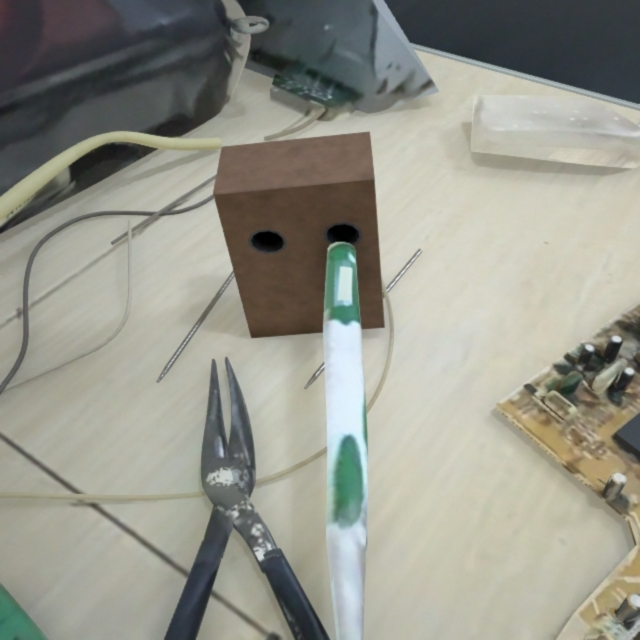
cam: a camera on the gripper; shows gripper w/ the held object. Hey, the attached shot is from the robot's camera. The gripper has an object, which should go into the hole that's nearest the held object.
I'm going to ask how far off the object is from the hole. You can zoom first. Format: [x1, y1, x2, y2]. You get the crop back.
[270, 210, 420, 360]
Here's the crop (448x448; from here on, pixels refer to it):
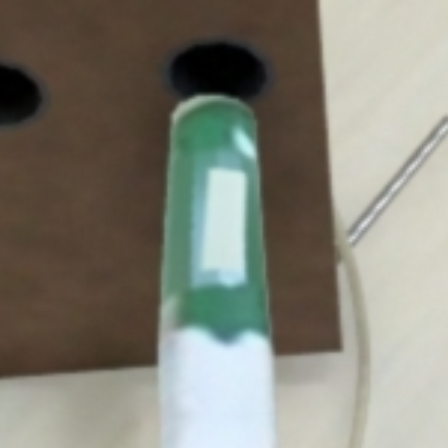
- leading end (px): (213, 118)
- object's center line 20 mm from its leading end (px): (216, 233)
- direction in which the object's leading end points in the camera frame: [0.00, -0.78, 0.62]
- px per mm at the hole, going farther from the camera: 6.0
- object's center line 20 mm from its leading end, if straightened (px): (217, 219)
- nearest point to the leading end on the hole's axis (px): (218, 106)
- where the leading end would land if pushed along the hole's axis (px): (212, 87)
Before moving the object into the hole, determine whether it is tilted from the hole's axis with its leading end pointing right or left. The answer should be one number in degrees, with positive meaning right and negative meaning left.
1
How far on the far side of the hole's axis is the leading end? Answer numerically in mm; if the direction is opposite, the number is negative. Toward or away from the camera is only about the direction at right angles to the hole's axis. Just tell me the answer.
2
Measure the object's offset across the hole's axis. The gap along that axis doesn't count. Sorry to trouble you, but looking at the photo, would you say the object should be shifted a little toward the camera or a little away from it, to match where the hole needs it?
toward
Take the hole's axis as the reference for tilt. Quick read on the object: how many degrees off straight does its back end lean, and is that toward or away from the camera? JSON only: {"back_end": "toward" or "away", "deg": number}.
{"back_end": "away", "deg": 7}
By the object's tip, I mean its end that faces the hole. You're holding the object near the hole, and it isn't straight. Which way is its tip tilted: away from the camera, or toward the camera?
toward
